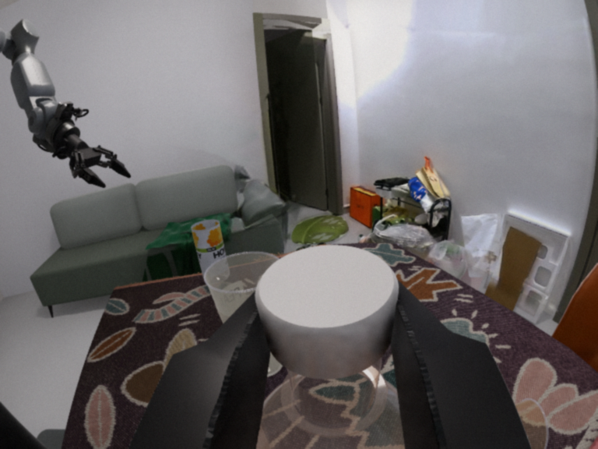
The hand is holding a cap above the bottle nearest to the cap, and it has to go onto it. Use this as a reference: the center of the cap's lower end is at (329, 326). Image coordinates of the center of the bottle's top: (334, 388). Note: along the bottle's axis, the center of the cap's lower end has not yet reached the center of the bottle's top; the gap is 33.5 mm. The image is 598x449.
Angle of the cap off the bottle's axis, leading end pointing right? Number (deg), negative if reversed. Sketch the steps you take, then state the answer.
Leading end at (329, 326)
10 mm back along its center line: (327, 297)
If it were straight, that would be at (328, 295)
The difference has a component of 1.1 px left
At about 4.28 px/mm, that's 1.1 / 4.28 = 0.3 mm
Its rear end leans asin(0.3 / 10) = 2° that way, so its leading end points right
Answer: +2
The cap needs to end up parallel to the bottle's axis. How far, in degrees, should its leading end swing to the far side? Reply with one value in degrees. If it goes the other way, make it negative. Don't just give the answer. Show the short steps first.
Leading end at (329, 326)
10 mm back along its center line: (327, 297)
If it were straight, that would be at (328, 295)
The difference has a component of 1.8 px to the near side
At about 2.49 px/mm, that's 1.8 / 2.49 = 0.7 mm
Its rear end leans asin(0.7 / 10) = 4° that way, so its leading end points to the far side
Answer: -4
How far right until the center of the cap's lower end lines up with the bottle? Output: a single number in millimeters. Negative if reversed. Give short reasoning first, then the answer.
Leading end at (329, 326), bottle at (334, 388)
Gap along the axis ≈ 33.5 mm
Pushed straight on, it lands at (330, 397)
Its miss has a component of 4.2 px left
Scale that way ≈ 2.98 px/mm
Offset = 4.2 / 2.98 = 1.4 mm
Answer: +1.4
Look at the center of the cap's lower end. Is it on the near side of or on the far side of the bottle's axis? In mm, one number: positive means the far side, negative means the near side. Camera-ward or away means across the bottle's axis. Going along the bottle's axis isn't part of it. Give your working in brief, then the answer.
Leading end at (329, 326), bottle at (334, 388)
Gap along the axis ≈ 33.5 mm
Pushed straight on, it lands at (330, 397)
Its miss has a component of 9.1 px to the near side
Scale that way ≈ 2.32 px/mm
Offset = 9.1 / 2.32 = 3.9 mm
Answer: -3.9
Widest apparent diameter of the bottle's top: 108 px
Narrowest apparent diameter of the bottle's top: 84 px
